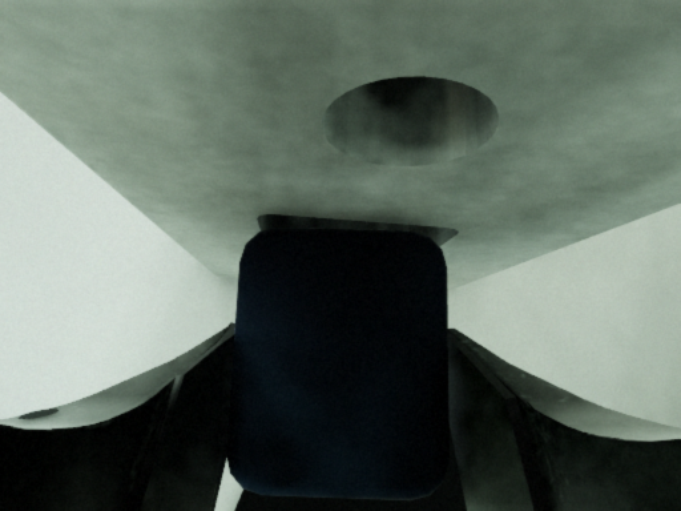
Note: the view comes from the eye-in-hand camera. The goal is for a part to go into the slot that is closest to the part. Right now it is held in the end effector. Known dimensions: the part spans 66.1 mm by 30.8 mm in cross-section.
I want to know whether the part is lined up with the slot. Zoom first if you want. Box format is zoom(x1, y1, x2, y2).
zoom(150, 101, 560, 511)
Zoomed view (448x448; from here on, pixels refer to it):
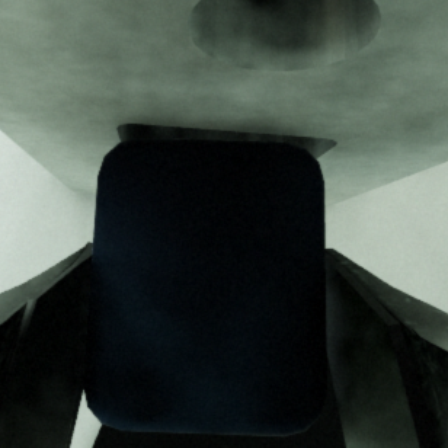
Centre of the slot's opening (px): (224, 145)
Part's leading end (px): (211, 146)
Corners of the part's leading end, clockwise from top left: (119, 134), (305, 139), (289, 156), (134, 152)
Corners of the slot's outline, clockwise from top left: (114, 122), (343, 139), (310, 163), (123, 149)
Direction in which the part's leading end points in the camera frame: [0.03, -0.99, 0.17]
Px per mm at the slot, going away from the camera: 0.8
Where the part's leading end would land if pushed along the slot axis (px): (212, 141)
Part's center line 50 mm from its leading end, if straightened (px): (203, 311)
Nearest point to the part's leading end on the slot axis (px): (224, 150)
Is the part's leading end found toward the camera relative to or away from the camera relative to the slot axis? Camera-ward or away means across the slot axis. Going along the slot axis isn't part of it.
Toward
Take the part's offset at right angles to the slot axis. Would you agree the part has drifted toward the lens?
Yes
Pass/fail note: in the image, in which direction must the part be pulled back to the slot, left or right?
Right
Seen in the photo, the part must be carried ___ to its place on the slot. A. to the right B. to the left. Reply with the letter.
A
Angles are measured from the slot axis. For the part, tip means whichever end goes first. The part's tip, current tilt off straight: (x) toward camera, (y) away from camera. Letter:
x
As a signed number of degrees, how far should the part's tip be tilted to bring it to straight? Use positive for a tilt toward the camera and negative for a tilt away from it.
-2.9°
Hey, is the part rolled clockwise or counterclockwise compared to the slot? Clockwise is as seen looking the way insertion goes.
Counterclockwise
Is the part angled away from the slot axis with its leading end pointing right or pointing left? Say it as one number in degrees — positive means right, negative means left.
-1.1
